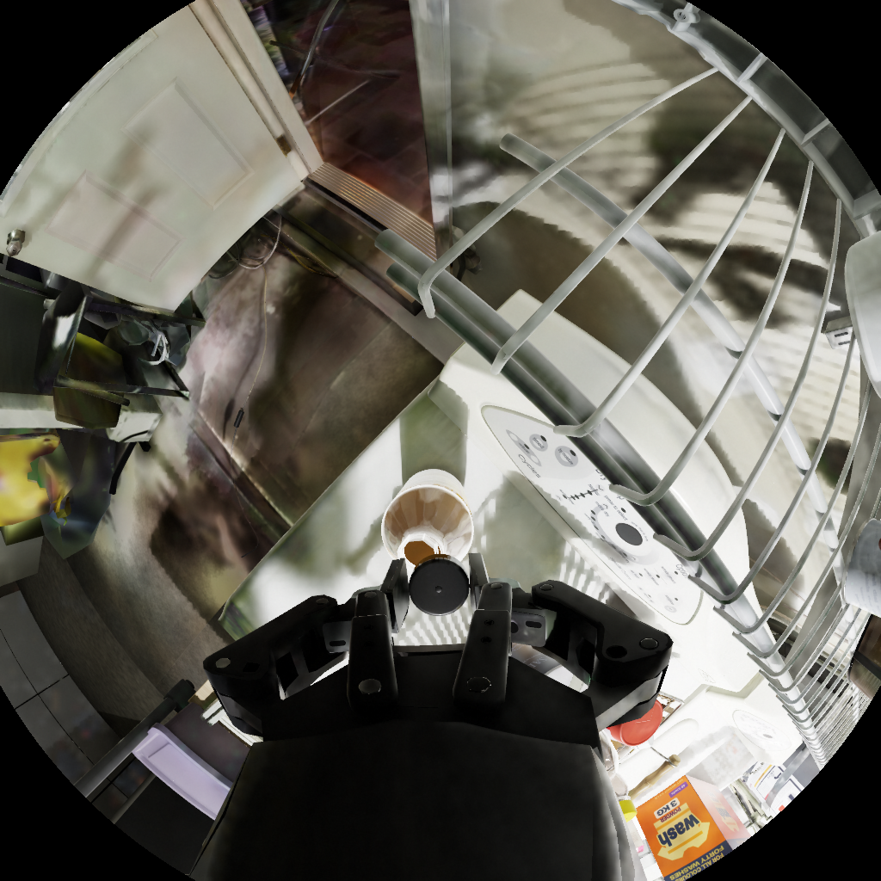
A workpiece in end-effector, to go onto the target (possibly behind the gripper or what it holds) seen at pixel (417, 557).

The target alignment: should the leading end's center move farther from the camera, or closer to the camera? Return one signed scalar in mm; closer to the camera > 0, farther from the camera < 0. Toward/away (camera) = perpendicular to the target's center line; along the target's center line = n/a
1
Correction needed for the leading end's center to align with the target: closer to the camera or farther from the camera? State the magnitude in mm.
1 mm closer
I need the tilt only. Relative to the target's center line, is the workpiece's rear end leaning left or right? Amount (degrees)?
3 deg left
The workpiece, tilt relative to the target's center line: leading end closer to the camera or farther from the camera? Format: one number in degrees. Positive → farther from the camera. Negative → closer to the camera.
9
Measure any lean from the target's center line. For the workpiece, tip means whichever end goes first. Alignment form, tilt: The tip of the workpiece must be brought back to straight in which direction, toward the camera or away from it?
The tip must be brought back 9° toward the camera.
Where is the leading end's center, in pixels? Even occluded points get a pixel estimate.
[439, 581]
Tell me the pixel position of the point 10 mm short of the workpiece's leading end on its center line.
[438, 587]
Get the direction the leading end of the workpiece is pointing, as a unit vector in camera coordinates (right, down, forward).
[0.05, 0.14, 0.99]
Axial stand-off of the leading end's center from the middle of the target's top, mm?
27 mm
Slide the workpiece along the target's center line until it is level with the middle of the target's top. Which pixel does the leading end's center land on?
[441, 562]
